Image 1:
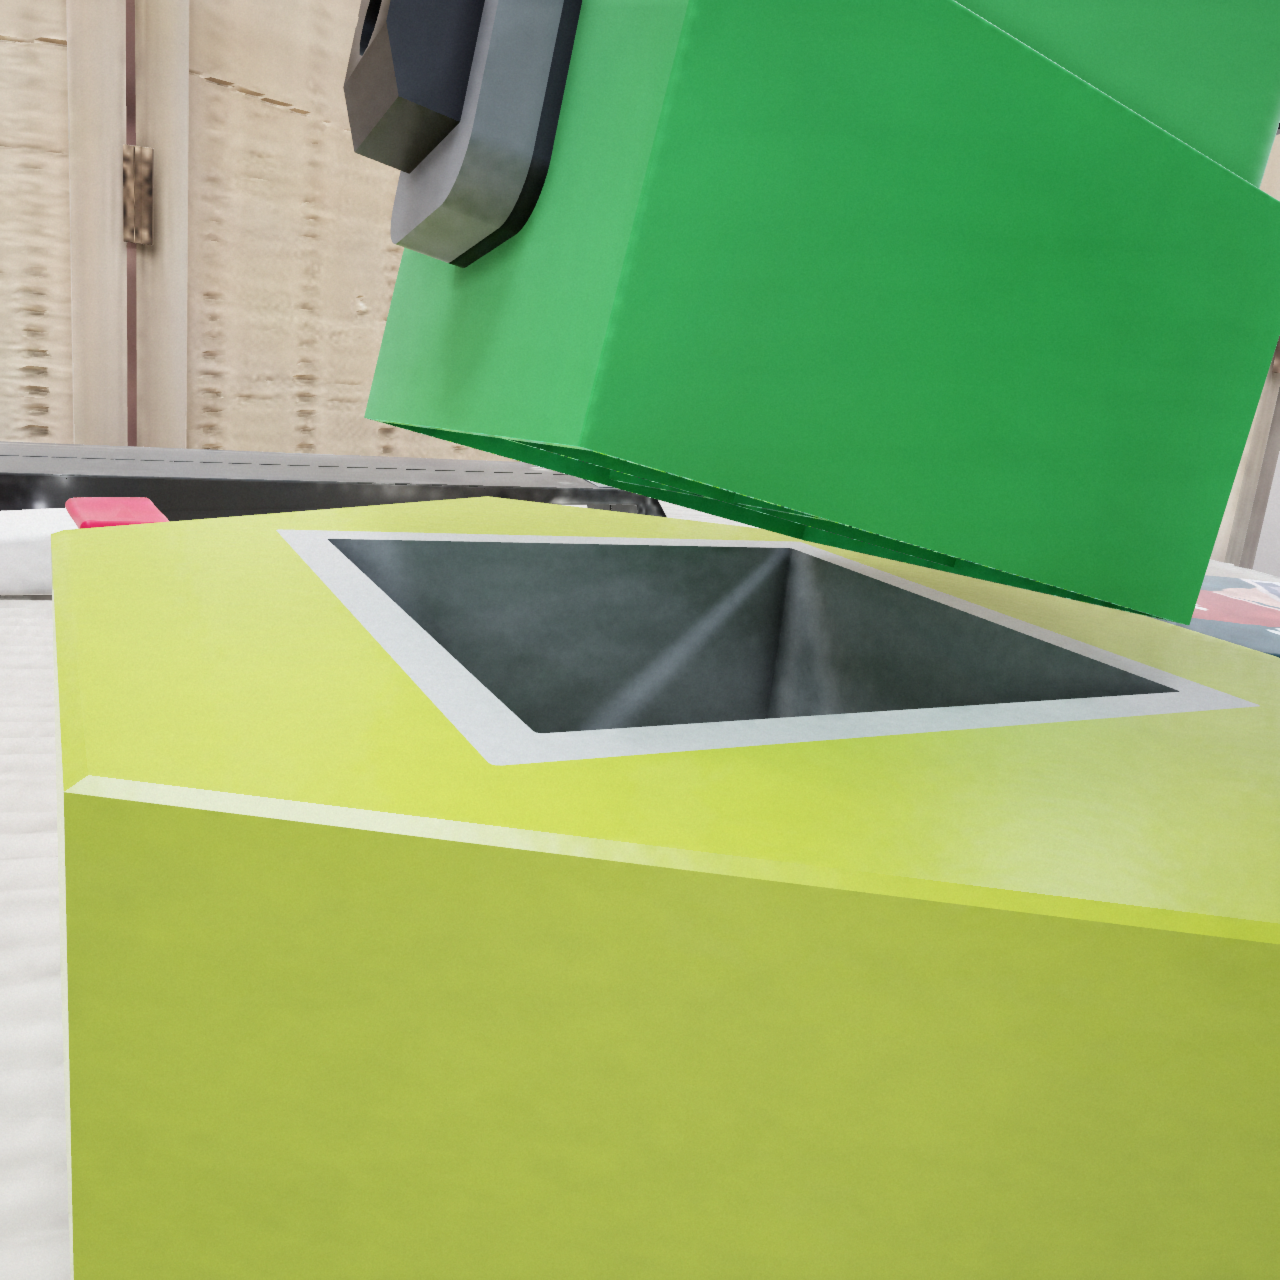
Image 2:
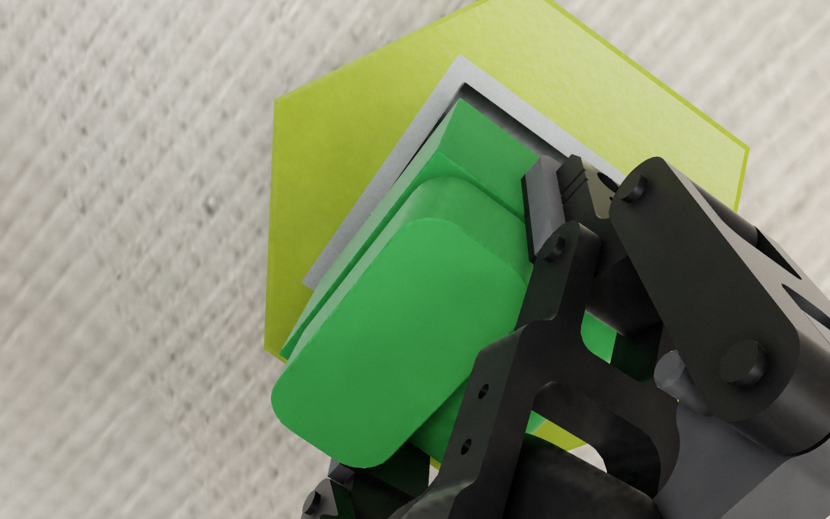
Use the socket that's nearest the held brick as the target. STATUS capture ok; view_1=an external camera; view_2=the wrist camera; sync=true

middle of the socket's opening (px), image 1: x=709, y=607
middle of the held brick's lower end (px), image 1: x=732, y=510
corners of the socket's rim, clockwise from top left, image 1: x=325, y=538, x=790, y=547, x=1183, y=692, x=535, y=733
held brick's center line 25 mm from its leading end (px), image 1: x=797, y=266
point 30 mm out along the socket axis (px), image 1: x=747, y=310
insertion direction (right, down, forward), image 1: [-0.11, 0.96, 0.25]
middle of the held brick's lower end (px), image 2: x=485, y=266
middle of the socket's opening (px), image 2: x=490, y=255
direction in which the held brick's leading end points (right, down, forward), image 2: [0.17, -0.45, 0.88]
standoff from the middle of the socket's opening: 10.4 mm
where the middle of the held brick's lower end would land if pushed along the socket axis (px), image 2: x=486, y=255
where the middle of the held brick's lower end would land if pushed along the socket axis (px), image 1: x=719, y=609

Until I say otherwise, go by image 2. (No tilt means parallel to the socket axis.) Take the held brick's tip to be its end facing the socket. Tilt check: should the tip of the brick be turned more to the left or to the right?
left

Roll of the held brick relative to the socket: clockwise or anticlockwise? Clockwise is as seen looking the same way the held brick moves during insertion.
clockwise

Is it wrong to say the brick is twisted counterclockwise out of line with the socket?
Yes

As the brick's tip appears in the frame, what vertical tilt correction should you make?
Tip tilted down

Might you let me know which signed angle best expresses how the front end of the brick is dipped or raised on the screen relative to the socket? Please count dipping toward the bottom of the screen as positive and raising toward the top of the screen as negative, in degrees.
-12°

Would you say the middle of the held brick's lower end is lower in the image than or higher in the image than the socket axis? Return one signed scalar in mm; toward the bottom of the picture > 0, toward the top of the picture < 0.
0.2

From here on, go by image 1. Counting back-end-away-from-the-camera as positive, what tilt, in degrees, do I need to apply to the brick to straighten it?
-10 degrees

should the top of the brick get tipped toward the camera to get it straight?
yes
